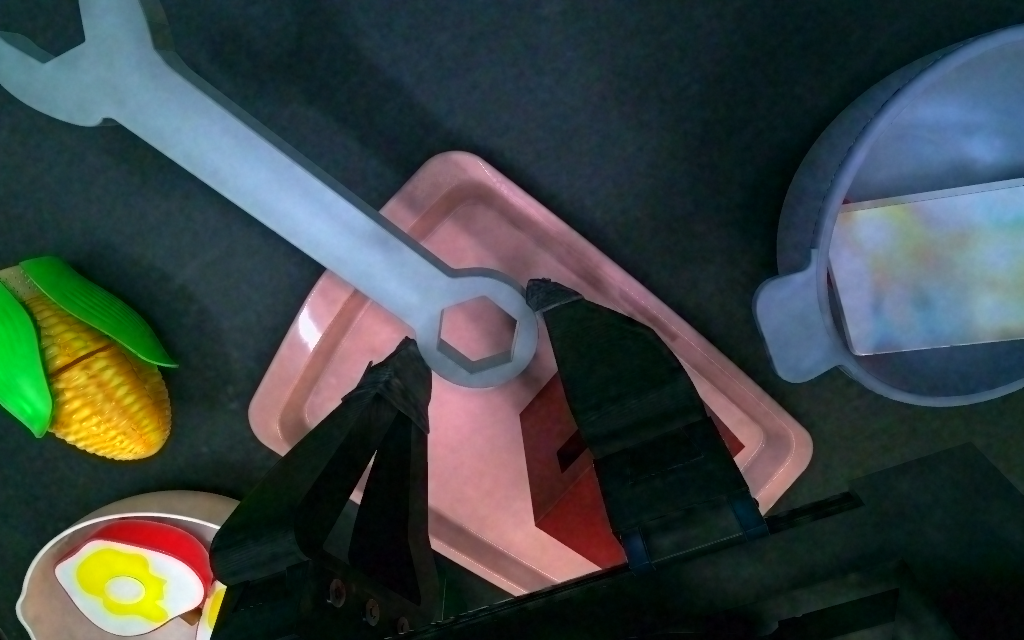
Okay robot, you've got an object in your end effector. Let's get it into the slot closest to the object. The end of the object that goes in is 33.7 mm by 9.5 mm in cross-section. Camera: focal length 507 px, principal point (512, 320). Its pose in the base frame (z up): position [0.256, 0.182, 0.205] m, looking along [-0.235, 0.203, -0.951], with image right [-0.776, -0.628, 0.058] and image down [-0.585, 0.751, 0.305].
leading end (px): (524, 362)
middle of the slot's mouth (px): (595, 423)
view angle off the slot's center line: 62°

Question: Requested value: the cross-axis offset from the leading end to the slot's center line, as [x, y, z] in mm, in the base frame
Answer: [0.0, 1.0, 4.7]

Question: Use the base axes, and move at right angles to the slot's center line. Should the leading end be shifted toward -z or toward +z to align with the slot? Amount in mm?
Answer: +z, 5 mm

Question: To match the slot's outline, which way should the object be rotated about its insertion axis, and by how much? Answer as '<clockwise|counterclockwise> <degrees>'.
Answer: counterclockwise 6

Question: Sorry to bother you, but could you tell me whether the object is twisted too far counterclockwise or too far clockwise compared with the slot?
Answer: Clockwise

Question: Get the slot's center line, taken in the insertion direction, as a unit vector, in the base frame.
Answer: [-1.00, 0.00, 0.00]

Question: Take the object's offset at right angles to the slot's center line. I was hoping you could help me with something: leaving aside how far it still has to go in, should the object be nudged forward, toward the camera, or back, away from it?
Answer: forward

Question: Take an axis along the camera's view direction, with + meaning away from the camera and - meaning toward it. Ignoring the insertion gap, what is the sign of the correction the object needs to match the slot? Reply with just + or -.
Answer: -

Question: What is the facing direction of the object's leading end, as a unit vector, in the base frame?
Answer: [-1.00, 0.00, -0.02]

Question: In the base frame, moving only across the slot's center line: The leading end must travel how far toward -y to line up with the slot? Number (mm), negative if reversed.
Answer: -1

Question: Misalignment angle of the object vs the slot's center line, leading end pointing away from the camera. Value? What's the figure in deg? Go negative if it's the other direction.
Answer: 1

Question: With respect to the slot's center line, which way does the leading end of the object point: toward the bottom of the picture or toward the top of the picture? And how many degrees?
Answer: 0°

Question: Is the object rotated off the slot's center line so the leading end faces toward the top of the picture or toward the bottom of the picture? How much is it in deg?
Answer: 0°
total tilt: 1°
